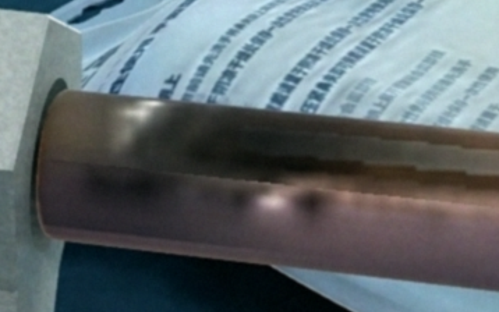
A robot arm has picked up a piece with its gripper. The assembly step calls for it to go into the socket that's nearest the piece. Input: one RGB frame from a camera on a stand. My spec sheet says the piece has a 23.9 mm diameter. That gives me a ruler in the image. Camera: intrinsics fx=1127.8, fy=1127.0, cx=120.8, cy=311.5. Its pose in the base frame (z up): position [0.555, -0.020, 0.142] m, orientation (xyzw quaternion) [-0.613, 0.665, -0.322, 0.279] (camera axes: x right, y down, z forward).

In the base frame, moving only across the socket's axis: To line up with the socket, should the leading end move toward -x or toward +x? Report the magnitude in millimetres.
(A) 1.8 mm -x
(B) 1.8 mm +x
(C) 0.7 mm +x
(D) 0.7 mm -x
B
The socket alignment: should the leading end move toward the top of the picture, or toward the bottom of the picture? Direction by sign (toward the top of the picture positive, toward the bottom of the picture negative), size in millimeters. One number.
-0.4
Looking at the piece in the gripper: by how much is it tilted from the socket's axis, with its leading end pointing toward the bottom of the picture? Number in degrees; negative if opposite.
1
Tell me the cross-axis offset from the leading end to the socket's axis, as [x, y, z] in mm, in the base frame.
[1.8, -0.5, -1.7]
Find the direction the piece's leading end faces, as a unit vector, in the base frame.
[0.27, 0.96, -0.01]
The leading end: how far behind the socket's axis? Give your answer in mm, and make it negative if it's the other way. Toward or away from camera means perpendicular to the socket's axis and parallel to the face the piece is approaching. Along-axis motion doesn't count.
-2.5
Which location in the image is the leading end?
(51, 163)
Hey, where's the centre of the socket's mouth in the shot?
(51, 166)
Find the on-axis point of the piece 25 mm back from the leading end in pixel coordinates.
(206, 180)
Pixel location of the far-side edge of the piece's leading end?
(66, 165)
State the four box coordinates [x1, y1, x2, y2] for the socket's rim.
[29, 78, 71, 253]
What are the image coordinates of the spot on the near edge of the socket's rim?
(32, 164)
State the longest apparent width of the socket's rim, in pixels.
177
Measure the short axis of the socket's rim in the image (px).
37
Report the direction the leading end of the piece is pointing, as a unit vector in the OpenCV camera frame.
[-0.98, -0.12, 0.13]
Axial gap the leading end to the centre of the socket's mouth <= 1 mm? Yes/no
Yes
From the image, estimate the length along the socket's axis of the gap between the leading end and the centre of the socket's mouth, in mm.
0.4
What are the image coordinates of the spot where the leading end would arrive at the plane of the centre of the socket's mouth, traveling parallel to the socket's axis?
(49, 163)
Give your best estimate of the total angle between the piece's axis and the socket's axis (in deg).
1
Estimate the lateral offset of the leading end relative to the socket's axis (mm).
2.5
